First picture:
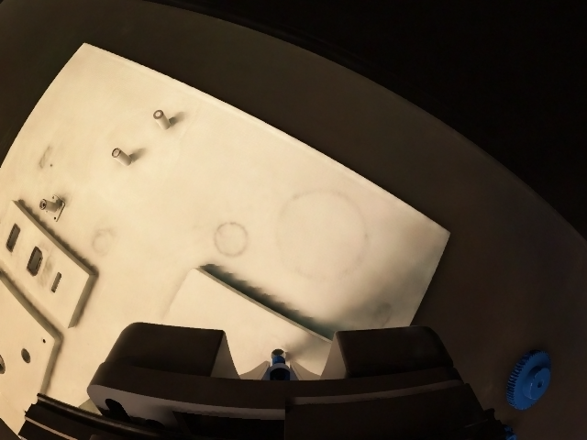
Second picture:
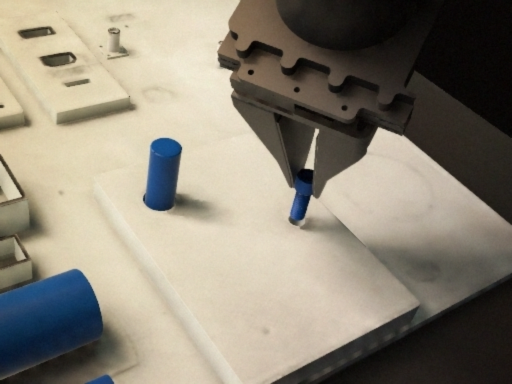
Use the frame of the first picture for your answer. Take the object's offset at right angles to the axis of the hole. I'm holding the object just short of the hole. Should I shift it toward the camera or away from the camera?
I should shift it toward the camera.
